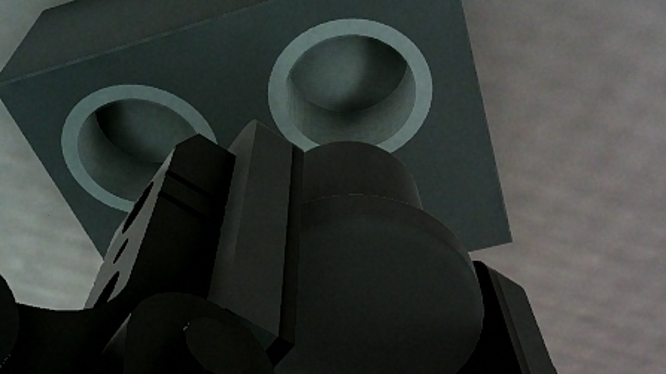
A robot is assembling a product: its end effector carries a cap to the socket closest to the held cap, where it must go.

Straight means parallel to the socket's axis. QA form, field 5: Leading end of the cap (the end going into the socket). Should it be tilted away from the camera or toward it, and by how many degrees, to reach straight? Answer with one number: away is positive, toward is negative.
-5°
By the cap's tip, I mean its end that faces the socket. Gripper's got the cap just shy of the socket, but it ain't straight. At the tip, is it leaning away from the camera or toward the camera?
Away
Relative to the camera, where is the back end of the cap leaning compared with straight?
Toward the camera
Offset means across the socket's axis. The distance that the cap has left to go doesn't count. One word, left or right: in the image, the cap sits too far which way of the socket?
left
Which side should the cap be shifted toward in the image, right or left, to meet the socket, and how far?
Right, 2 mm
